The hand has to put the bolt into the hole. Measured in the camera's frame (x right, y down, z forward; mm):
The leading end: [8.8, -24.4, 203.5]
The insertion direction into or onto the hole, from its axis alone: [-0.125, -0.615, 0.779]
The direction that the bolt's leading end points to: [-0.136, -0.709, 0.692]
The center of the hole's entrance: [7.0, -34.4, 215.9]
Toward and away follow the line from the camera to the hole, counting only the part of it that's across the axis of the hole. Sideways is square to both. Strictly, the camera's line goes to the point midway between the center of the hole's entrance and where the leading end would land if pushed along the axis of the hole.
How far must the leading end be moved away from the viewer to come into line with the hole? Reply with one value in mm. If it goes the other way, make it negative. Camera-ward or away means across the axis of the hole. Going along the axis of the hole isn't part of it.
0
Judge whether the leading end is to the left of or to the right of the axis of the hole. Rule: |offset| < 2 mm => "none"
none
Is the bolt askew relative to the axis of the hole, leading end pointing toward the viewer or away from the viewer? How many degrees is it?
toward, 7.2°
